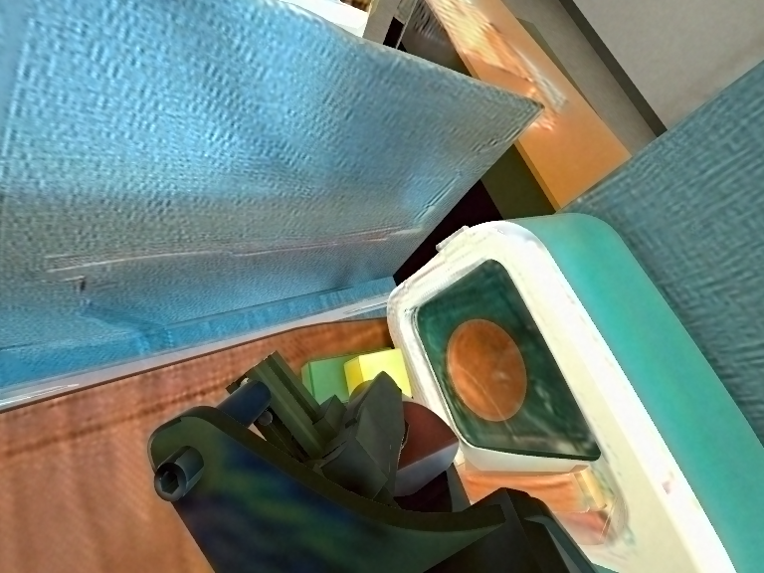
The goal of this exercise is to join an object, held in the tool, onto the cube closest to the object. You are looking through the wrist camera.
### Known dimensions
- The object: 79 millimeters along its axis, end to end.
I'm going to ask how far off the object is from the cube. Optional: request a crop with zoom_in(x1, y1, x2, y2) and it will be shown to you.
zoom_in(270, 313, 530, 573)
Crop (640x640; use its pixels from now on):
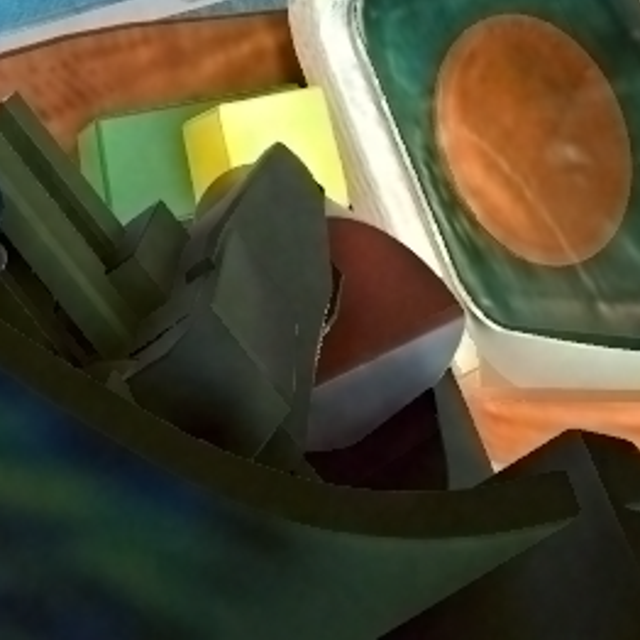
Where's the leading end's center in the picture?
[253, 226]
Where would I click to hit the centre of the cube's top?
[286, 156]
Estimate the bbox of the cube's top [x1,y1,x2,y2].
[216, 83, 353, 238]
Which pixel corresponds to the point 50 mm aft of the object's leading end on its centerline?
[308, 292]
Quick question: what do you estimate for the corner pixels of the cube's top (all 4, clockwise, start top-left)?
[216, 104], [323, 83], [353, 206], [244, 238]
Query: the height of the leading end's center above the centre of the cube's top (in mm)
4.6 mm
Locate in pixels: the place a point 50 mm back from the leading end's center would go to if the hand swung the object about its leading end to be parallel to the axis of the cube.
[369, 218]
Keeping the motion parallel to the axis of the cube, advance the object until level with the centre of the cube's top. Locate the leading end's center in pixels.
[246, 227]
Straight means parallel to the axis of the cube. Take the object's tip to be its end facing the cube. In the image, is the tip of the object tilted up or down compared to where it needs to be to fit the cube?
up
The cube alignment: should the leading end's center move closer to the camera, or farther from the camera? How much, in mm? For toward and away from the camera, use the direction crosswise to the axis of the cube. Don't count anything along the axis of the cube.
farther, 12.8 mm
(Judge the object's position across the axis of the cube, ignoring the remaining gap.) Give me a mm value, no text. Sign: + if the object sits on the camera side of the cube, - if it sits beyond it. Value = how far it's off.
12.8
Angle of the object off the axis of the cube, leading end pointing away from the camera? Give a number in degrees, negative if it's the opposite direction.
14
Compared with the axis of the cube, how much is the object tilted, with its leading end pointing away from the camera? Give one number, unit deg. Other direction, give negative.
14
